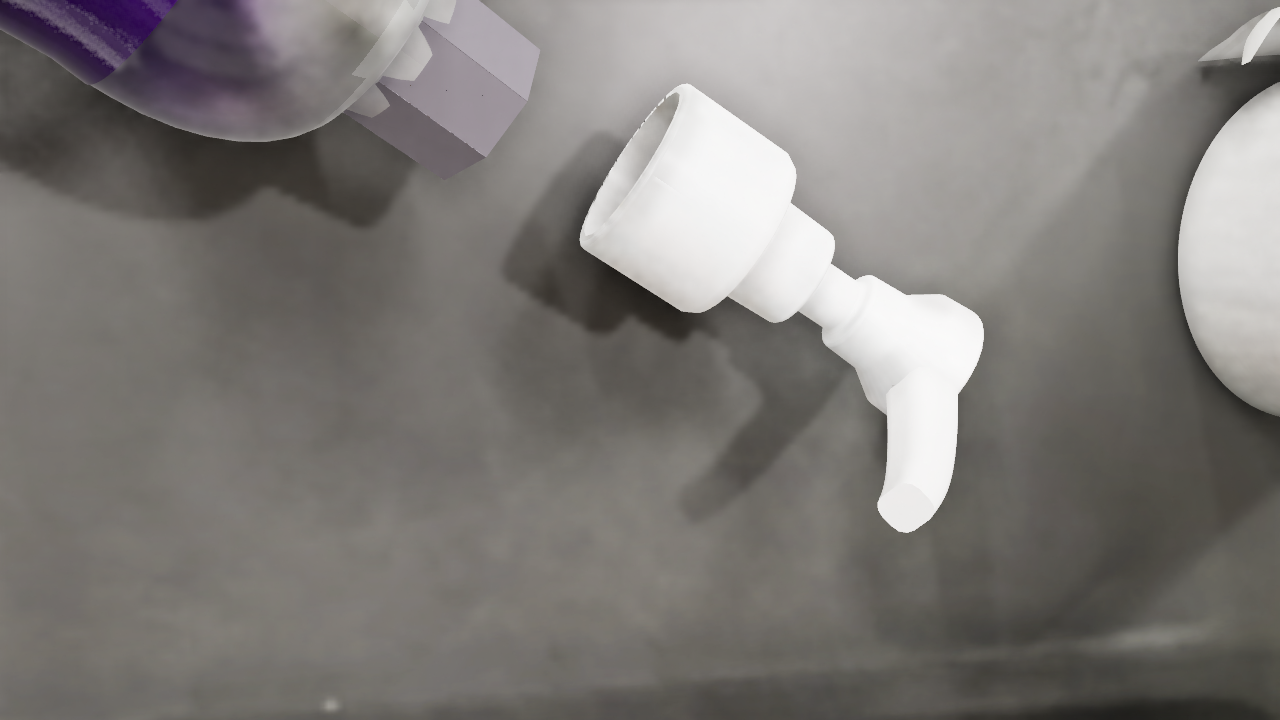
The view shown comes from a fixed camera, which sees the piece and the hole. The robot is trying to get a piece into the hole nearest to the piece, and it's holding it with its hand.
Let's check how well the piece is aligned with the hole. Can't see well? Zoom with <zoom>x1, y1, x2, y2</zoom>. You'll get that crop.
<zoom>260, 0, 790, 530</zoom>
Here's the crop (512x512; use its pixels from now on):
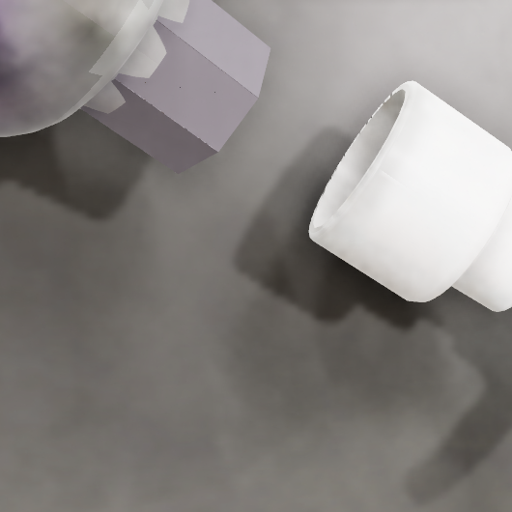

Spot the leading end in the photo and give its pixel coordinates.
(215, 103)

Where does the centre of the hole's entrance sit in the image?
(358, 158)

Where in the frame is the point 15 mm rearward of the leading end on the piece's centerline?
(124, 36)

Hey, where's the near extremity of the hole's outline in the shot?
(370, 165)

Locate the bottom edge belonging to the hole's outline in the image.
(314, 227)

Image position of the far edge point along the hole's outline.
(347, 152)

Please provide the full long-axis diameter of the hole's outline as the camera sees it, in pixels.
163

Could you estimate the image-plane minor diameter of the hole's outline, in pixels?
26

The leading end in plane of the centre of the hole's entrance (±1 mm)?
No

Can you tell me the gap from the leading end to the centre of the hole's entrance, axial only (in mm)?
21.5

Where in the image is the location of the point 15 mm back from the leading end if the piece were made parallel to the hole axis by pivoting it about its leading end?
(116, 38)

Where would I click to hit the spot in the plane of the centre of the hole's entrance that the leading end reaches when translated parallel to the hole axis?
(347, 190)

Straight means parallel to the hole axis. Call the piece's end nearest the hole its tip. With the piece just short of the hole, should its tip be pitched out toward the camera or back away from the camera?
Out toward the camera

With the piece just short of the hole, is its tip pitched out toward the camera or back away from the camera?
Back away from the camera

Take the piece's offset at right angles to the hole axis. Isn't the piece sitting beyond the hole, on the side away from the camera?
No

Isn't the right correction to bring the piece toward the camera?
No
